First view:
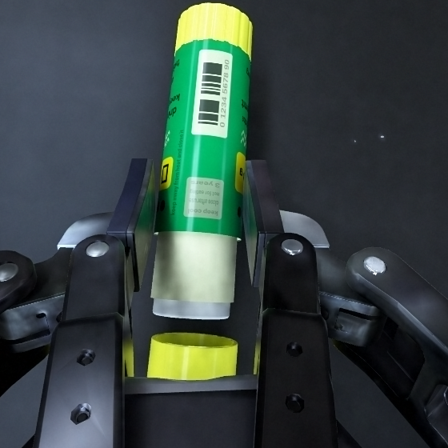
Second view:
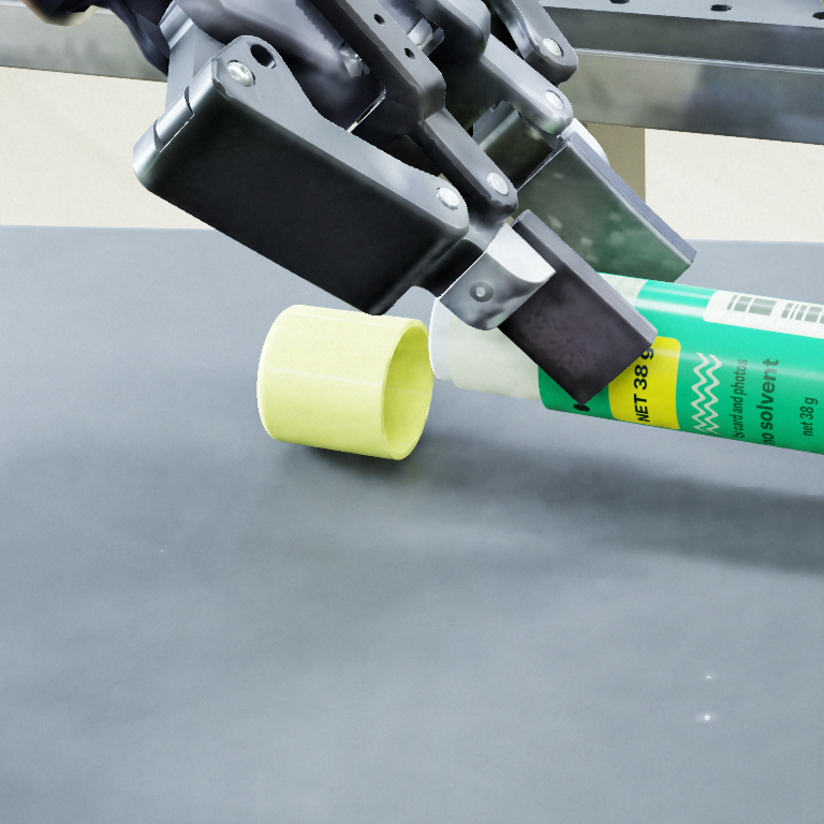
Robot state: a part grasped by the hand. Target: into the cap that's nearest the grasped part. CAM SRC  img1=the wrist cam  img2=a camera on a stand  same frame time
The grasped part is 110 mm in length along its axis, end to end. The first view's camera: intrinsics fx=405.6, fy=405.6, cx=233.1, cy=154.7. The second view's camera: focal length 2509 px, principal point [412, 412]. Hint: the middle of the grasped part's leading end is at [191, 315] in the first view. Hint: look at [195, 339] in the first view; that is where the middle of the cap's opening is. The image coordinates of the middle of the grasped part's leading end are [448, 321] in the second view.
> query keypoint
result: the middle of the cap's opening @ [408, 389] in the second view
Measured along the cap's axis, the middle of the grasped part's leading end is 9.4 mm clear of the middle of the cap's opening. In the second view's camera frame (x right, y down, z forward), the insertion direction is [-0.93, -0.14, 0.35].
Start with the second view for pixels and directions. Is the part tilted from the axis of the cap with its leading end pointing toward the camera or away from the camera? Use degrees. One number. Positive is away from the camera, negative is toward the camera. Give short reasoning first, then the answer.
If it were straight, the part would be seen about 70° from end-on
It's seen about 71° from end-on
Its back end leans 71 - 70 = 1° away from the camera, so its leading end points toward the camera
Answer: -1
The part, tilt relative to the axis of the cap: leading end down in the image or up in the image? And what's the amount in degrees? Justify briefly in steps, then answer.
Leading end at [448, 321]
50 mm back along its center line: [676, 357]
If it were straight, that would be at [675, 351]
The difference has a component of 5.0 px down in the image
At about 4.88 px/mm, that's 5.0 / 4.88 = 1.0 mm
Its back end leans asin(1.0 / 50) = 1° that way, so its leading end points up in the image
Answer: 1° up
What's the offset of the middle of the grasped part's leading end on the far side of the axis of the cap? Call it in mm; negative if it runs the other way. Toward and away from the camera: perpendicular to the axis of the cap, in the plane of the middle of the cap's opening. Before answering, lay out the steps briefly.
The second view: leading end at [448, 321], cap at [408, 389]
The first view: leading end at [191, 315], cap at [195, 339]
Let g be the gap along the axis, d the offset away from the second view's camera, and s the offset downward in the second view
s ≈ -15.6 mm
In the second view it looks 6.4 mm out along the axis: 0.93 g + 0.35 d + 0.01 s = 6.4
In the first view it looks -2.0 mm across the axis (right is positive): -0.87 d + 0.49 s = -2.0
Solving: g = 9.5 mm, d = -6.5 mm
Answer: -6.5
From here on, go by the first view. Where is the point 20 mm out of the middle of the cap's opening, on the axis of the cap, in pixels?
[200, 280]
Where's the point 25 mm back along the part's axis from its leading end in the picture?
[197, 237]
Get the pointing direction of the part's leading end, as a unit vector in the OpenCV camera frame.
[-0.06, 0.95, -0.31]
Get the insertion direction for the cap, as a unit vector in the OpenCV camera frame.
[-0.07, 0.96, -0.28]
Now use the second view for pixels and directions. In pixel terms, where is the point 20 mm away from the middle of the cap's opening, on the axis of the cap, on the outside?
[495, 402]
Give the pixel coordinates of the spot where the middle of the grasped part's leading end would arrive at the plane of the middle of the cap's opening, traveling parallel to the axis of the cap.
[407, 316]
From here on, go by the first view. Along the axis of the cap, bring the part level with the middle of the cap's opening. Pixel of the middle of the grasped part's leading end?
[188, 347]
